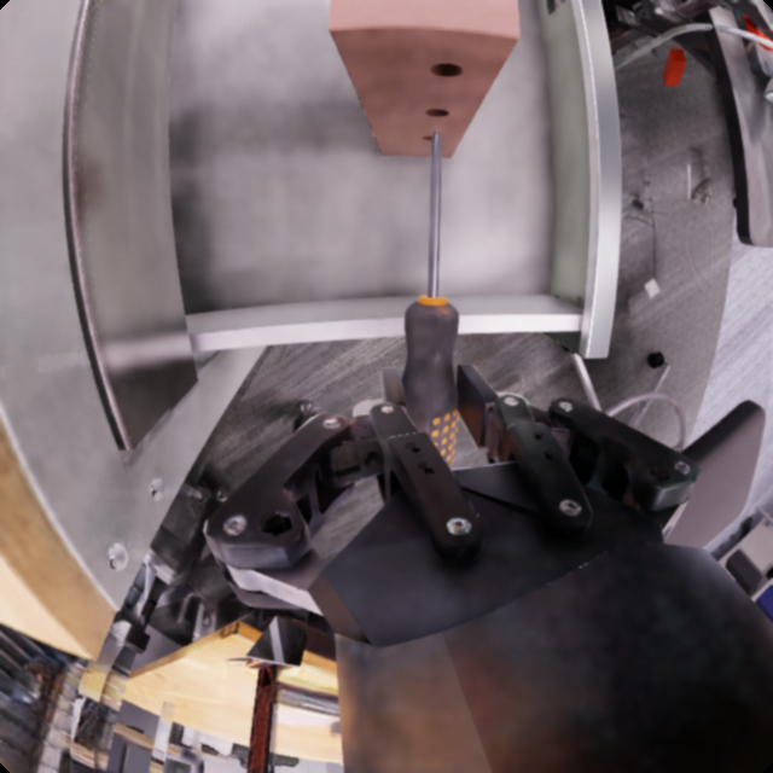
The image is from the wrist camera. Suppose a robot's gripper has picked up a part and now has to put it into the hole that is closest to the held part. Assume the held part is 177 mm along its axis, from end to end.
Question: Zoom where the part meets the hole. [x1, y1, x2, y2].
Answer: [360, 90, 490, 220]
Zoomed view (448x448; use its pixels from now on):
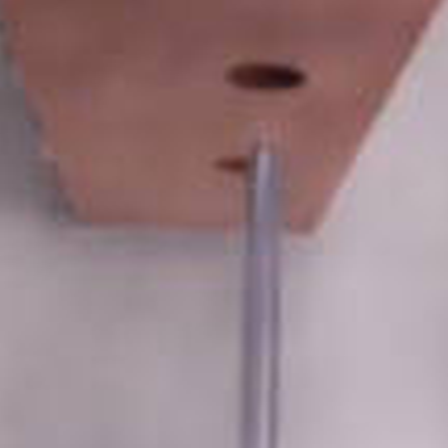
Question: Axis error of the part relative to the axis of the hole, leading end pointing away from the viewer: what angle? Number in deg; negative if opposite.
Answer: -1
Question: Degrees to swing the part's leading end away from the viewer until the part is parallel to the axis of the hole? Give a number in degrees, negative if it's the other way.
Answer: 1
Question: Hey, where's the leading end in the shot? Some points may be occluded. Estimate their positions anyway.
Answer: (261, 143)
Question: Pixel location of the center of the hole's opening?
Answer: (265, 77)
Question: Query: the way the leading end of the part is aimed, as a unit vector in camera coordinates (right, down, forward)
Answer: [0.01, -0.91, -0.41]
